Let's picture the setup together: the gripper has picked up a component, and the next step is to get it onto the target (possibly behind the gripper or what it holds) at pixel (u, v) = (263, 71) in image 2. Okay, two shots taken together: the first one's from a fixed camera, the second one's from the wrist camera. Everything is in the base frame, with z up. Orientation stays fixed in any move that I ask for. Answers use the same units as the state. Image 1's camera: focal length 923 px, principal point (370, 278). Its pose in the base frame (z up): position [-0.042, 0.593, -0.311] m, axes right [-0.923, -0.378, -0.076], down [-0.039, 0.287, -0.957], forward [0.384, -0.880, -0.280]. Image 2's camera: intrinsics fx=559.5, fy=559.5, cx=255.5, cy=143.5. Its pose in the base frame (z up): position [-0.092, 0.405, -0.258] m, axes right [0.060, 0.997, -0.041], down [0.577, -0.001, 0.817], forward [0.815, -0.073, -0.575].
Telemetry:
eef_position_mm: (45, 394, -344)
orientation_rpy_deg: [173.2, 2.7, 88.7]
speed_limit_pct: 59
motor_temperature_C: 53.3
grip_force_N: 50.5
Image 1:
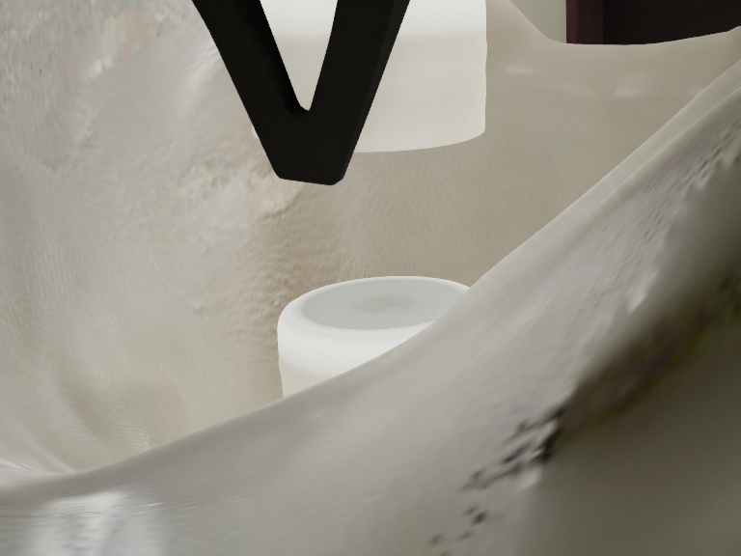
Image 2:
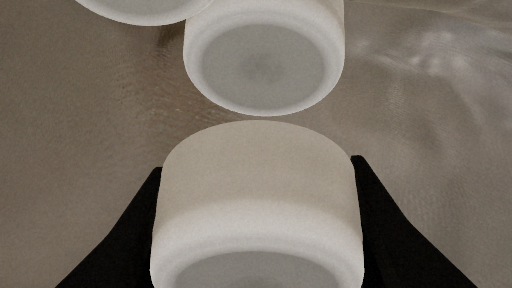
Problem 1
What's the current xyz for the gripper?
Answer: (45, 394, -344)

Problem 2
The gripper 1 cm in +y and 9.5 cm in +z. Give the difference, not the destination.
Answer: (0, 10, 95)

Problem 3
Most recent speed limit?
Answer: 59%

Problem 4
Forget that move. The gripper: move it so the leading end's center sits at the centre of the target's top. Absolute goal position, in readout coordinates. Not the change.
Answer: (45, 394, -386)
